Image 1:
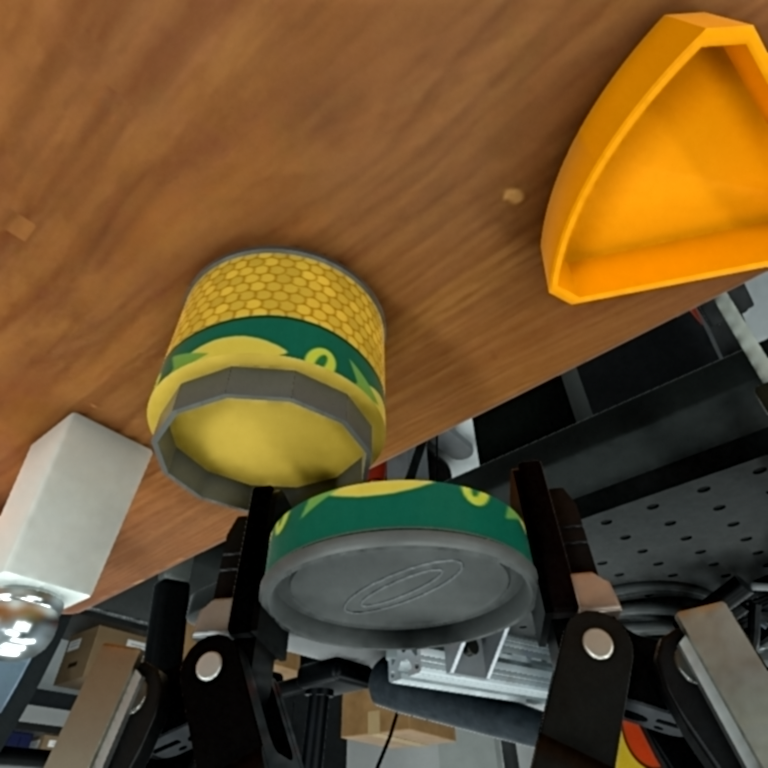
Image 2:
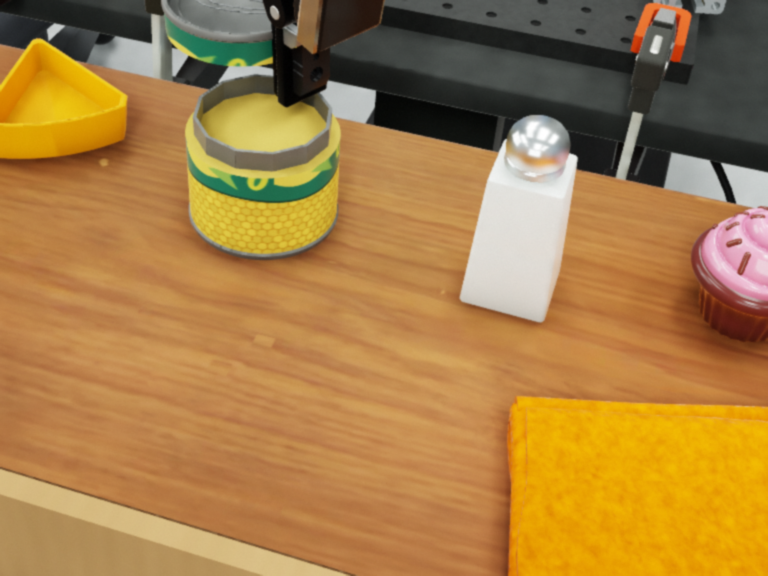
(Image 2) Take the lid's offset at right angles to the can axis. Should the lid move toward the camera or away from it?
toward
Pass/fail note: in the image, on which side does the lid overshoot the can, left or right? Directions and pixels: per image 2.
Left
